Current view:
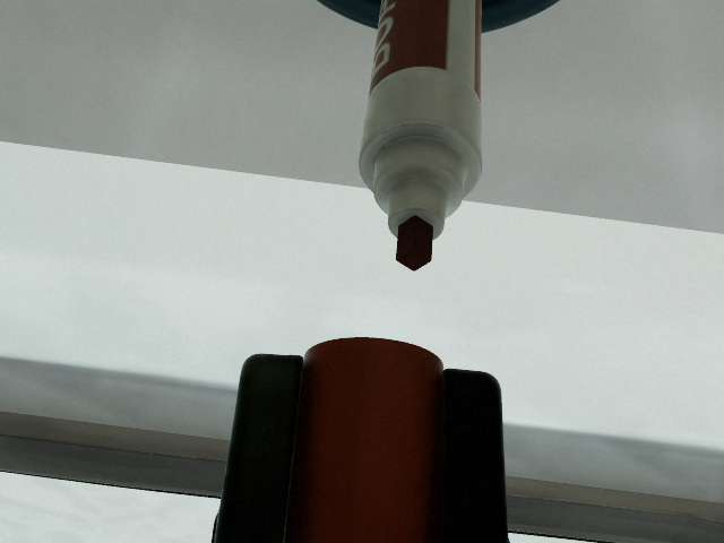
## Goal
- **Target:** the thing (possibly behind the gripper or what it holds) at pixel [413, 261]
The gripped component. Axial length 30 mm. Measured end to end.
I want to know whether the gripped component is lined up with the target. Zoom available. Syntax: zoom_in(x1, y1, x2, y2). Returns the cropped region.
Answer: zoom_in(200, 123, 620, 543)
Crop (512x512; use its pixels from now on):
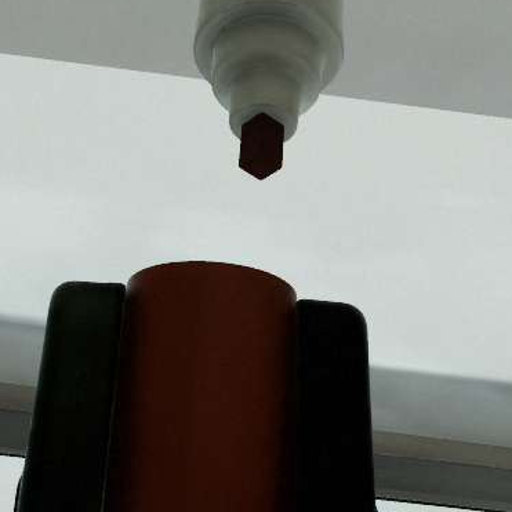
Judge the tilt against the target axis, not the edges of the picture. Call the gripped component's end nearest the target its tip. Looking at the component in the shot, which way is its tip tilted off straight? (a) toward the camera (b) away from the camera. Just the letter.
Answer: a
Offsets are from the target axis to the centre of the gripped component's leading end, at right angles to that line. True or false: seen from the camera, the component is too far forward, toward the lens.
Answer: False
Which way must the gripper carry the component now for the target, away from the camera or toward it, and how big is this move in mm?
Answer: Toward the camera, 7 mm.
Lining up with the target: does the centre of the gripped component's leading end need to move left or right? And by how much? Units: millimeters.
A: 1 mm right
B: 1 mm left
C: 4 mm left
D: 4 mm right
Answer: D
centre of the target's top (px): [260, 168]
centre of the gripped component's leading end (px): [211, 290]
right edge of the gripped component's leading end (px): [297, 296]
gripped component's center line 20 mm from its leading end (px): [197, 484]
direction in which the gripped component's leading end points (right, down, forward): [0.07, -0.90, 0.43]
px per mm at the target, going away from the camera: 5.8
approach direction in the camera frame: [0.09, -0.78, 0.62]
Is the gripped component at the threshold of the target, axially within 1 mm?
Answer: no
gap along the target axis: 12 mm
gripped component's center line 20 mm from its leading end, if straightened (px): [194, 471]
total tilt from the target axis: 13°
